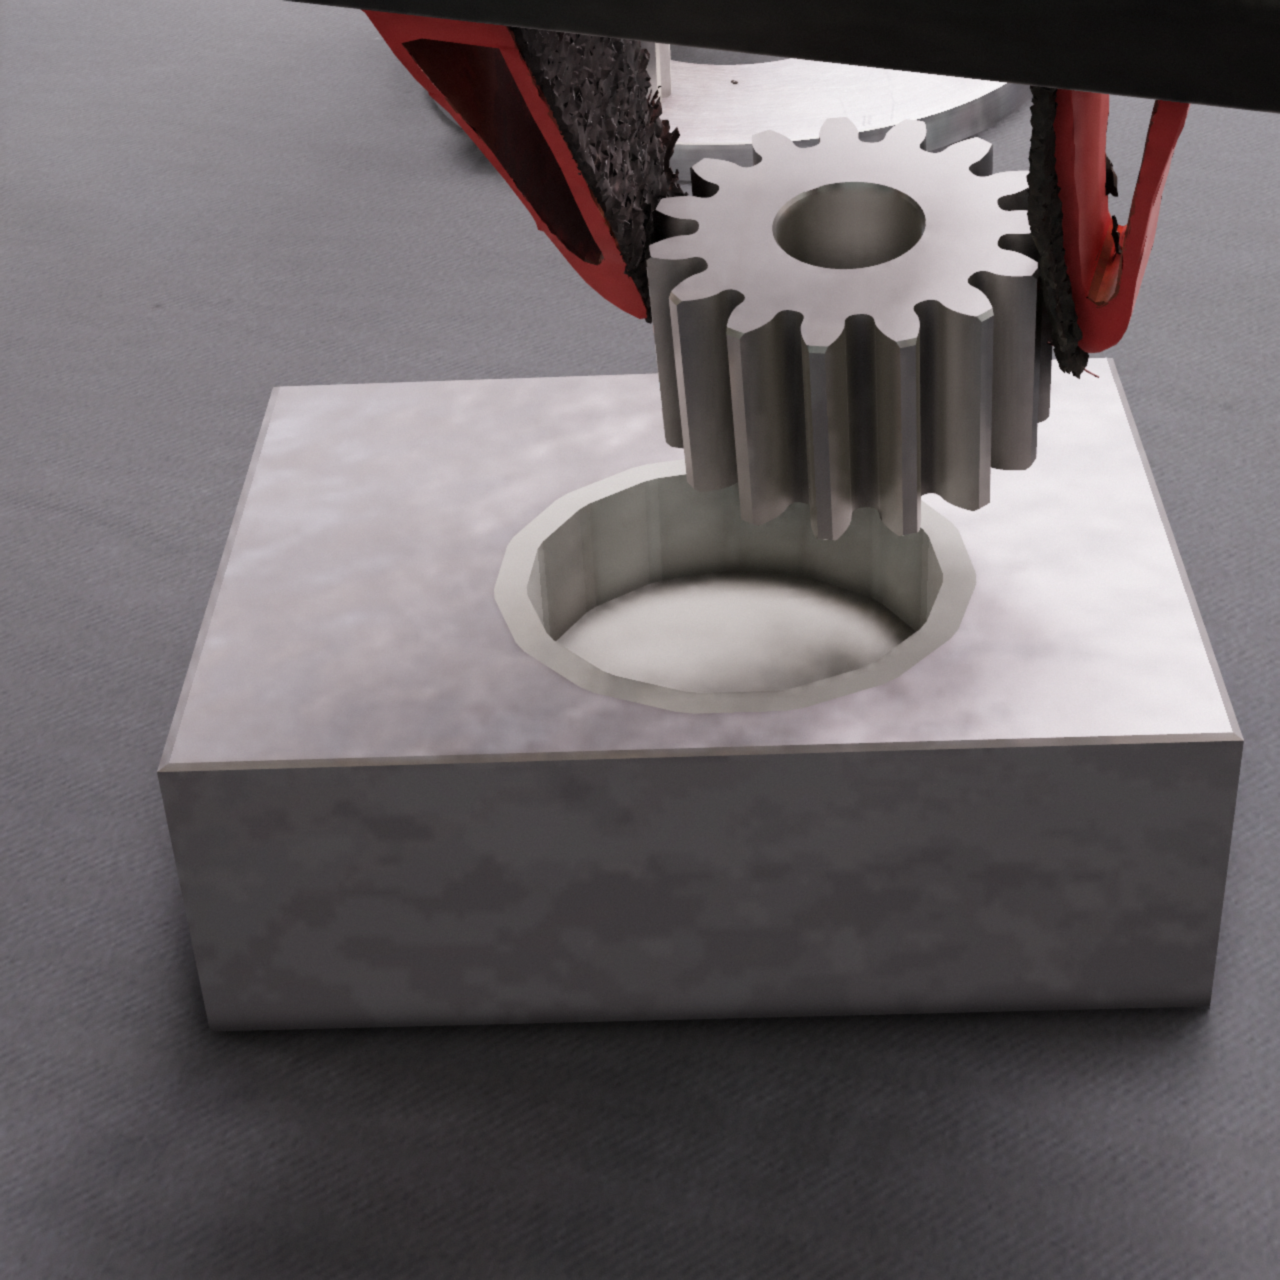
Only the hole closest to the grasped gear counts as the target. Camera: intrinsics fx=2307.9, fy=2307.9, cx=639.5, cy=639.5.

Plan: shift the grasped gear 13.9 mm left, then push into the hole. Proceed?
No. Tilt the grasped gear's rear end 2 degrees right and 10 degrees away from the camera, pivoting on its lower end. Then make that move, and push it straight in.

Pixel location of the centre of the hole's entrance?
[733, 572]

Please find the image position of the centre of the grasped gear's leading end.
[855, 415]

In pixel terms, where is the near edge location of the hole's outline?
[730, 693]

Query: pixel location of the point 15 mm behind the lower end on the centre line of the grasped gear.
[851, 305]

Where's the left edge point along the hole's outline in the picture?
[527, 575]

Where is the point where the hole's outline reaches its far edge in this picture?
[737, 468]

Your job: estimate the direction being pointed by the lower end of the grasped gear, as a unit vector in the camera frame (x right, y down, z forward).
[0.09, 0.72, 0.69]

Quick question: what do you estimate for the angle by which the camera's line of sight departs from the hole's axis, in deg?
57

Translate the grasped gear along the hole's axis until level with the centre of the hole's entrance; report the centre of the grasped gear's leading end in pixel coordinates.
[853, 570]

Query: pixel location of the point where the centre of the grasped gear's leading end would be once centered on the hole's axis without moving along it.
[729, 418]

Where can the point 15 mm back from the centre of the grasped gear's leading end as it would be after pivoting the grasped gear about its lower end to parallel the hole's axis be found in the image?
[856, 292]
